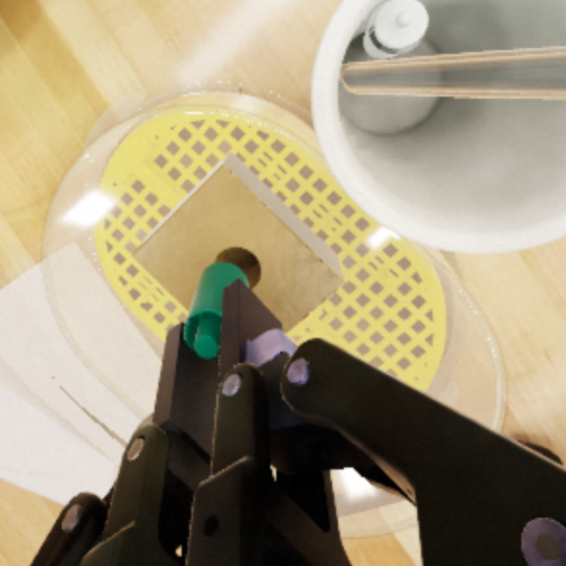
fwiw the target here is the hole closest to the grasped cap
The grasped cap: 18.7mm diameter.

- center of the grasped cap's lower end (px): [223, 285]
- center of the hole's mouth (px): [236, 270]
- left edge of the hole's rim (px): [213, 263]
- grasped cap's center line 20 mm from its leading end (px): [215, 316]
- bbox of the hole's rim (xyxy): [212, 247, 261, 293]
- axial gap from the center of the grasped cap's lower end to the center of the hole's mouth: 16 mm
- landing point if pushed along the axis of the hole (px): [228, 266]
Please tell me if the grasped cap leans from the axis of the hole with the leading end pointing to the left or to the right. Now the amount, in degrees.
0°
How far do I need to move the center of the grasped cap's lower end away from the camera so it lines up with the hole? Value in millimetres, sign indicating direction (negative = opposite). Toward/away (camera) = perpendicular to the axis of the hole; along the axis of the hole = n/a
0
